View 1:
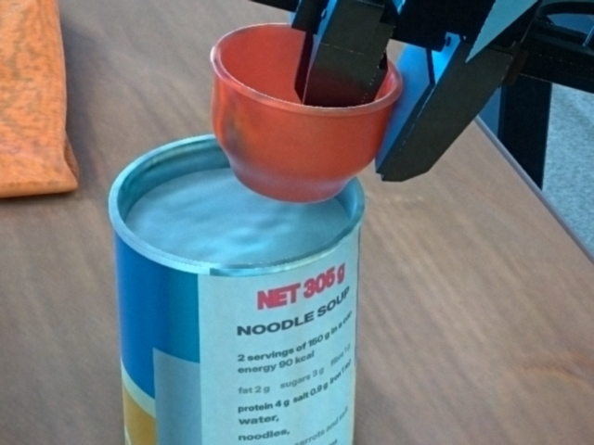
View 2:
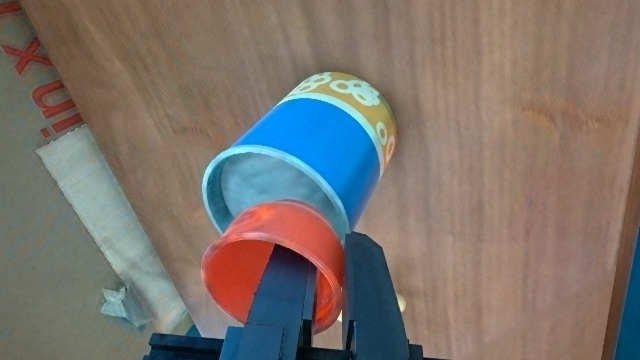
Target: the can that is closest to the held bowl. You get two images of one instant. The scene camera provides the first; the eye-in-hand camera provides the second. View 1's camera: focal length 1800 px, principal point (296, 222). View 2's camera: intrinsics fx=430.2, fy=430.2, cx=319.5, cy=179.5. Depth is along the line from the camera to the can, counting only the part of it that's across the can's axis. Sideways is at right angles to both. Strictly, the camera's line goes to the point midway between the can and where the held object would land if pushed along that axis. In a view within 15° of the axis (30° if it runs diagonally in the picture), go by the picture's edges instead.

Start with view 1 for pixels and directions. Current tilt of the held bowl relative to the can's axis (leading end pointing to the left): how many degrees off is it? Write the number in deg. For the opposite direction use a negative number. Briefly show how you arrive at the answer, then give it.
Leading end at (287, 178)
30 mm back along its center line: (306, 71)
If it were straight, that would be at (288, 72)
The difference has a component of 18.4 px to the right
At about 4.13 px/mm, that's 18.4 / 4.13 = 4.5 mm
Its rear end leans asin(4.5 / 30) = 9° that way, so its leading end points to the left
So: 9

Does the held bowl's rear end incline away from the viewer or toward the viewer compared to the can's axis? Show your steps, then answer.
Leading end at (287, 178)
30 mm back along its center line: (306, 71)
If it were straight, that would be at (288, 72)
The difference has a component of 2.1 px away from the viewer
At about 1.95 px/mm, that's 2.1 / 1.95 = 1.1 mm
Its rear end leans asin(1.1 / 30) = 2° that way, so its leading end points toward the viewer
So: Away

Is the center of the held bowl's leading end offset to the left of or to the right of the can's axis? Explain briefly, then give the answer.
Leading end at (287, 178), can at (237, 196)
Gap along the axis ≈ 3.2 mm
Pushed straight in, it lands at (287, 189)
Its miss has a component of 50.3 px to the right
Scale that way ≈ 3.99 px/mm
Offset = 50.3 / 3.99 = 12.6 mm
So: Right

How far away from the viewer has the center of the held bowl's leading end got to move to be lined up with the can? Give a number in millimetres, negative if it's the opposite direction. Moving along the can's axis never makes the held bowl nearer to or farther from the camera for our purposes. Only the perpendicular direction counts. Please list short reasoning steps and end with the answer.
View 1: leading end at (287, 178), can at (237, 196)
View 2: leading end at (296, 227), can at (271, 218)
Let g be the gap along the axis, d the offset away from view 1's camera, and s the offset to the right in view 1
s ≈ 12.6 mm
In view 1 it looks 4.4 mm out along the axis: 0.85 g + 0.53 d - 0.01 s = 4.4
In view 2 it looks -3.2 mm out along the axis: 0.76 g - 0.58 d - 0.3 s = -3.2
Solving: g = 3.3 mm, d = 3.3 mm
So: -3.3

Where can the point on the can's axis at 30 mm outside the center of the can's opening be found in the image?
(235, 90)

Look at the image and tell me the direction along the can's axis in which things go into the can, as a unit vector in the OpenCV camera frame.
[-0.01, 0.84, 0.54]

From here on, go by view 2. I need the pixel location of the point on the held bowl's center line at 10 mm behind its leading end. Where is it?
(289, 245)

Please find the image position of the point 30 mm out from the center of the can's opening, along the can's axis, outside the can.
(230, 272)

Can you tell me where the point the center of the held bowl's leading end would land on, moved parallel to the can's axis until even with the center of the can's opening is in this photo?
(300, 222)

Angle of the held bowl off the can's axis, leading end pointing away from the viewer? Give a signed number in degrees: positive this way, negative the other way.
5

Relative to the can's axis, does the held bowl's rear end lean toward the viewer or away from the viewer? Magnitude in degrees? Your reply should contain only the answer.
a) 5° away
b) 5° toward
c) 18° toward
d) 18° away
b

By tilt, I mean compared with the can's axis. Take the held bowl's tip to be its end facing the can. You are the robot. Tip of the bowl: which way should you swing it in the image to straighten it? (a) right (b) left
a

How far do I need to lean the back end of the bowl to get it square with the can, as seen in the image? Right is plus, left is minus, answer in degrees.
-7°
